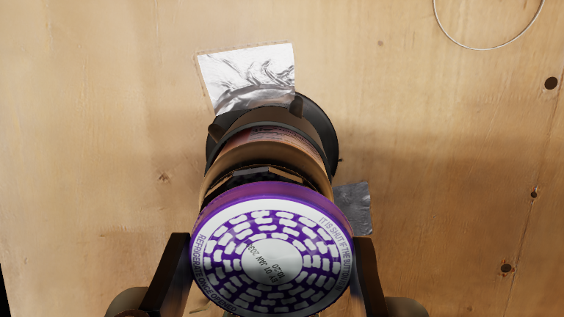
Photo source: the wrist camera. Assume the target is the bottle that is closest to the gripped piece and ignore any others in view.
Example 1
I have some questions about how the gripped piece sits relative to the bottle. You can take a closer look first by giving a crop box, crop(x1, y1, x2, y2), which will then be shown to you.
crop(140, 57, 400, 317)
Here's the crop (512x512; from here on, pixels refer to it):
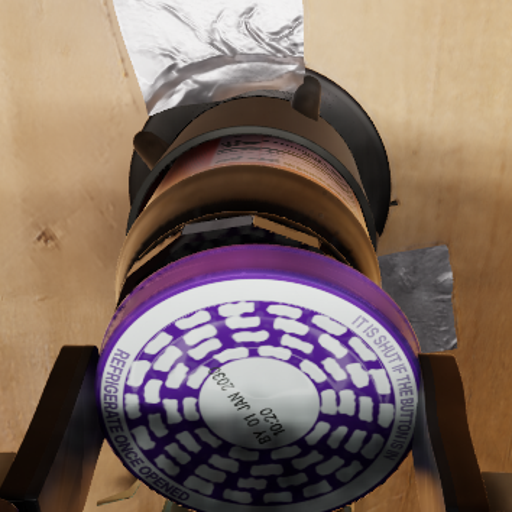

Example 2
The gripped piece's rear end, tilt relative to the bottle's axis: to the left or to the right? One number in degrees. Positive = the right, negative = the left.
0

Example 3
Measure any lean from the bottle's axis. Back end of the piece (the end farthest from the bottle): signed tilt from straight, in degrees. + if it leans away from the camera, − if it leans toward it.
11°

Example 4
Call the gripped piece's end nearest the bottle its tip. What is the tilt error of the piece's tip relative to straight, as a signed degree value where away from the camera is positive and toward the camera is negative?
-11°
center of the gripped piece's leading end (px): [260, 381]
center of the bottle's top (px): [239, 351]
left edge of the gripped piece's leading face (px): [99, 368]
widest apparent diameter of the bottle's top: 266 px
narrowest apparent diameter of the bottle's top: 237 px
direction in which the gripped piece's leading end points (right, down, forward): [0.02, -0.45, 0.89]
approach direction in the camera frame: [0.00, -0.28, 0.96]
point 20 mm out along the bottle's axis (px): [233, 399]
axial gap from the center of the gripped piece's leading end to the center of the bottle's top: 13 mm
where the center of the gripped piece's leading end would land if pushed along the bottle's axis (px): [262, 351]
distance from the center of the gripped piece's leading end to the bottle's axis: 5 mm
